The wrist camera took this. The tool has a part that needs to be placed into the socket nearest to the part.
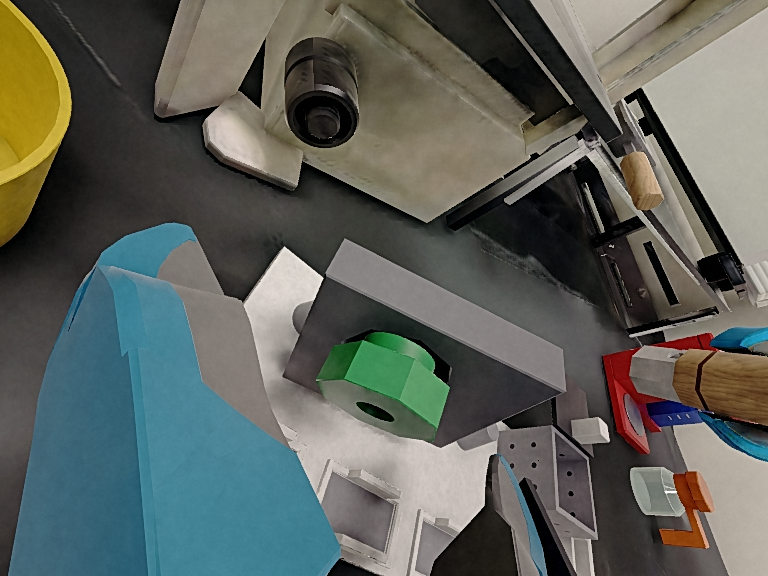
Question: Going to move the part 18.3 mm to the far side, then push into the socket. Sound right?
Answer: Not yet. Tilt the part's back end 6° right and 8° to the near side, pivoting on its leading end. Then make that move, and push it straight in.

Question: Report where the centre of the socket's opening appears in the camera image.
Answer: [394, 367]

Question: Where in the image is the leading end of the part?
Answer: [399, 353]

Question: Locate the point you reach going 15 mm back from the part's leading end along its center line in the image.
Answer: [383, 390]

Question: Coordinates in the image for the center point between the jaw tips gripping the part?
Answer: [376, 406]

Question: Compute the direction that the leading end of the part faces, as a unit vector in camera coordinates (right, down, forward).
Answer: [0.38, -0.76, 0.53]

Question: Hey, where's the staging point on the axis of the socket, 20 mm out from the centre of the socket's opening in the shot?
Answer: [381, 411]

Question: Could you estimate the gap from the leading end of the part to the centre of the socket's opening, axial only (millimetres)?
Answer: 4.4

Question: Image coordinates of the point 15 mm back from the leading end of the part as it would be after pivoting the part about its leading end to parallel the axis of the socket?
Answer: [388, 389]

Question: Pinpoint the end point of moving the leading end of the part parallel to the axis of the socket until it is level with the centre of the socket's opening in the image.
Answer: [401, 343]
